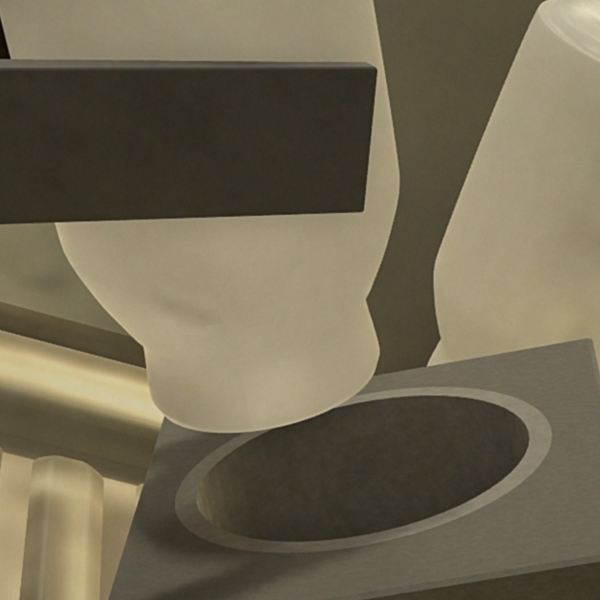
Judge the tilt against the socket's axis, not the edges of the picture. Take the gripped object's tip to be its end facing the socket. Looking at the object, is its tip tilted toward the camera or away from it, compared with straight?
away

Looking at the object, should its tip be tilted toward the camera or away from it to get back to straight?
toward

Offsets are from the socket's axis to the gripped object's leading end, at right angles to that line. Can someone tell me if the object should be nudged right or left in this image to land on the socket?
It should be nudged right.

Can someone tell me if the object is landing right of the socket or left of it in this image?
It's landing left of it.

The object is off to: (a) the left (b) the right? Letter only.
a

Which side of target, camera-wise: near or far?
Far.

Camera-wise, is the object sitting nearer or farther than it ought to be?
farther
